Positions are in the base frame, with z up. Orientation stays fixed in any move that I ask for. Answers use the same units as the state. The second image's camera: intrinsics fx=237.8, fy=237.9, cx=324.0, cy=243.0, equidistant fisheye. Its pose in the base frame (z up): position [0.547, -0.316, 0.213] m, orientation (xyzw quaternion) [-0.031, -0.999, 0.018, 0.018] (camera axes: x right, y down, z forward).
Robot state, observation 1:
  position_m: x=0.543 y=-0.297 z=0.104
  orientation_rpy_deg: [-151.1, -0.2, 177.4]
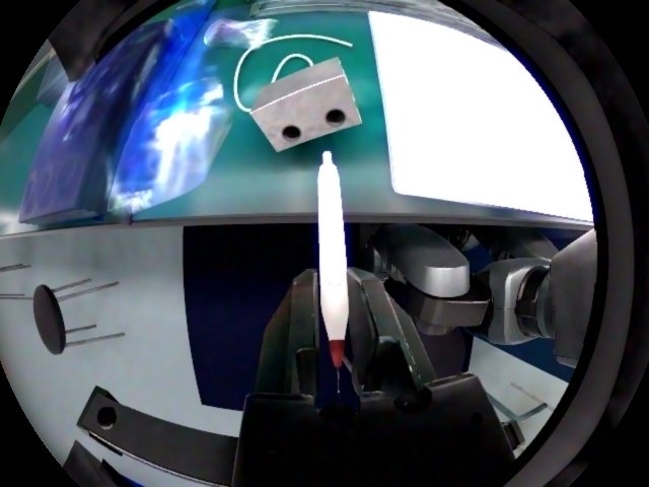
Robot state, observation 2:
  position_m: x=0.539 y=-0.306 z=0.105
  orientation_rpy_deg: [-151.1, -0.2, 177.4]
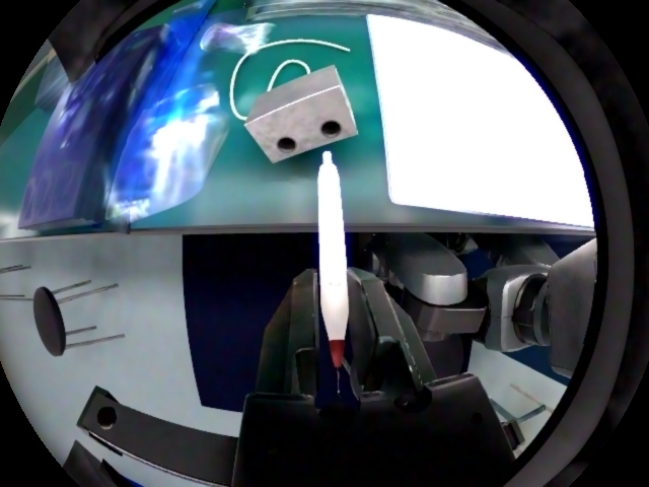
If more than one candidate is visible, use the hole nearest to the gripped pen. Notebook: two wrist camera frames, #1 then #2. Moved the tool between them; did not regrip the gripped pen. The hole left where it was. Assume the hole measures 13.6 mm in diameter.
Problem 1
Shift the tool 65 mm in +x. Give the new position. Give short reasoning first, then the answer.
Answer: Now at x=0.539 y=-0.306 z=0.105
Move by x=0.065 y=0.000 z=0.000
x: 0.539 + 0.065 = 0.604
y: -0.306 + 0.000 = -0.306
z: 0.105 + 0.000 = 0.105
Answer: x=0.604 y=-0.306 z=0.105
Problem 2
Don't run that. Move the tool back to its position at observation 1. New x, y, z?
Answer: x=0.543 y=-0.297 z=0.104
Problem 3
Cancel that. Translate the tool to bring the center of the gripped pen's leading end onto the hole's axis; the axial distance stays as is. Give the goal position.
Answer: x=0.535 y=-0.306 z=0.106
